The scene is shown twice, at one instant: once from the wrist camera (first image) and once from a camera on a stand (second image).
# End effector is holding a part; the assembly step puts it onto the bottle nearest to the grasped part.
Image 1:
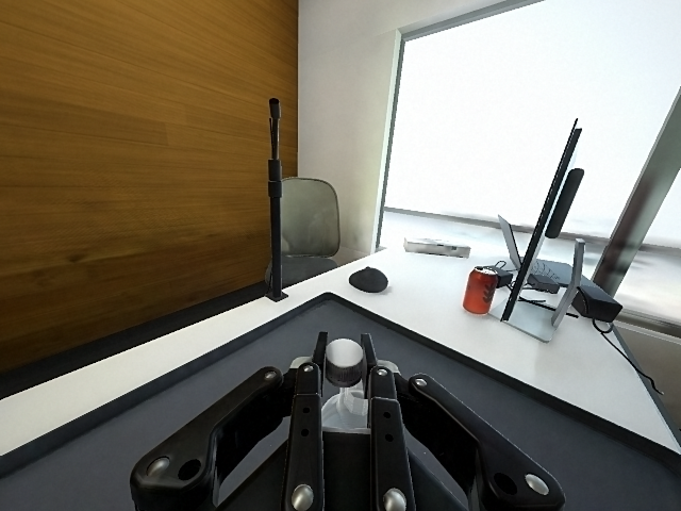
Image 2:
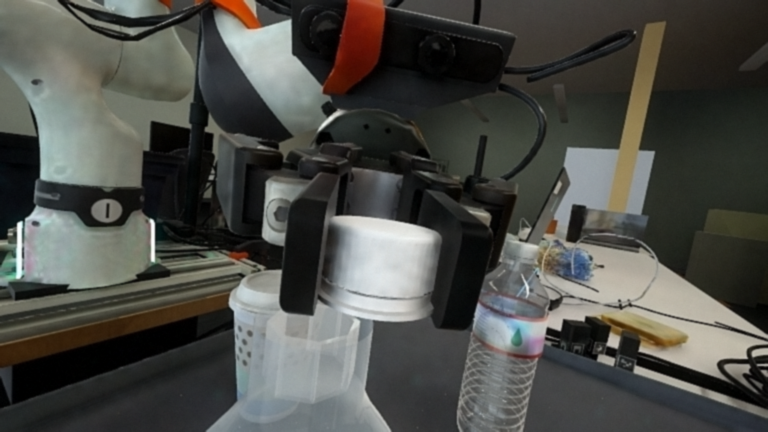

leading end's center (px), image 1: [343, 370]
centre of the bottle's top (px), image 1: [360, 386]
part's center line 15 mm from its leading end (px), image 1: [344, 353]
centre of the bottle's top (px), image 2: [315, 321]
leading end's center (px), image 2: [374, 296]
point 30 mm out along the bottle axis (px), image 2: [330, 195]
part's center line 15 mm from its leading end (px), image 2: [384, 231]
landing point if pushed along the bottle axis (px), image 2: [369, 333]
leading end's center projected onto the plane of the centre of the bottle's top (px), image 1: [342, 380]

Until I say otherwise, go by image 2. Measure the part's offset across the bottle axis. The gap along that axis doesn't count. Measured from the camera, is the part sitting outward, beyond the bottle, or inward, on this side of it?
Inward

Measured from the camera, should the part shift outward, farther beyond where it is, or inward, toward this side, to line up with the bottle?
Outward

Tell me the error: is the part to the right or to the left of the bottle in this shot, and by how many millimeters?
To the right, 12.8 millimeters

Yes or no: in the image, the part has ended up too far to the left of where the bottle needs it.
No

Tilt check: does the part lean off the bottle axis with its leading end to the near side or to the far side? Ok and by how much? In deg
near side, 1 degree

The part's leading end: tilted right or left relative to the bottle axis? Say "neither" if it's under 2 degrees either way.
neither
